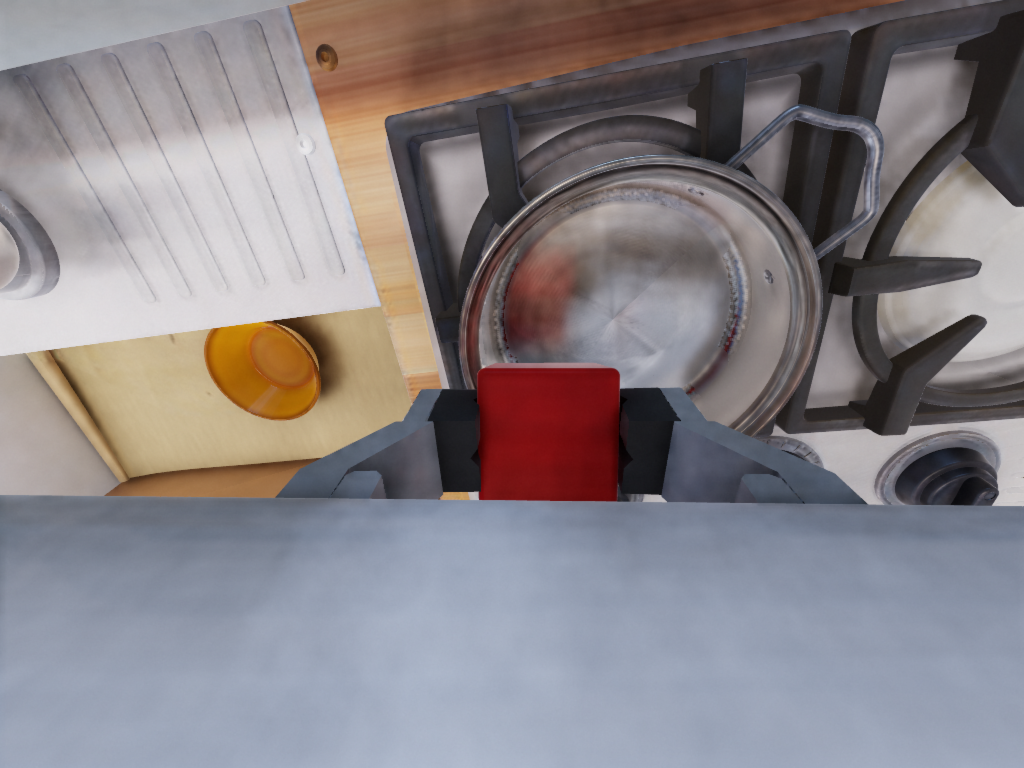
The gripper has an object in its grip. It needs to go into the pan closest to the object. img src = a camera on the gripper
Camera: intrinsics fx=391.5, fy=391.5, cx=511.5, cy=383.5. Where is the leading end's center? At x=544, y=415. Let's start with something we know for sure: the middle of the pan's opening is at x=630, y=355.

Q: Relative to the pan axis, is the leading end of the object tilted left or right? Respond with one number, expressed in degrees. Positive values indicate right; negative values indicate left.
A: -6
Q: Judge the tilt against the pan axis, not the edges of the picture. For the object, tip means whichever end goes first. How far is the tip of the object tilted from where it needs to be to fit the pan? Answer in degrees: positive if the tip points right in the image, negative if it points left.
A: -6°
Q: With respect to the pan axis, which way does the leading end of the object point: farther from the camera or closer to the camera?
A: farther
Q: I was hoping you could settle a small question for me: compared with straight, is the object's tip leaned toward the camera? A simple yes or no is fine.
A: No
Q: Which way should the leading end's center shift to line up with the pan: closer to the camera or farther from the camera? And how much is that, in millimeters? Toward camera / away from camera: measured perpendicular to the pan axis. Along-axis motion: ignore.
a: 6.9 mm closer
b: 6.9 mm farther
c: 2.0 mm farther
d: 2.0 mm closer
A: a
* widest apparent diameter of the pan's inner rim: 361 px
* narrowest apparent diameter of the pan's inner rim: 307 px
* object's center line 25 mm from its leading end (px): x=547, y=435
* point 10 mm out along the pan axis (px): x=638, y=371
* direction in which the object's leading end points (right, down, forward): [0.06, -0.09, 0.99]
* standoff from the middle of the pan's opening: 10.2 mm
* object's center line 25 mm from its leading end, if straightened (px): x=546, y=475
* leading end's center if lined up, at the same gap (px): x=639, y=371
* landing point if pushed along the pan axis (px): x=543, y=397
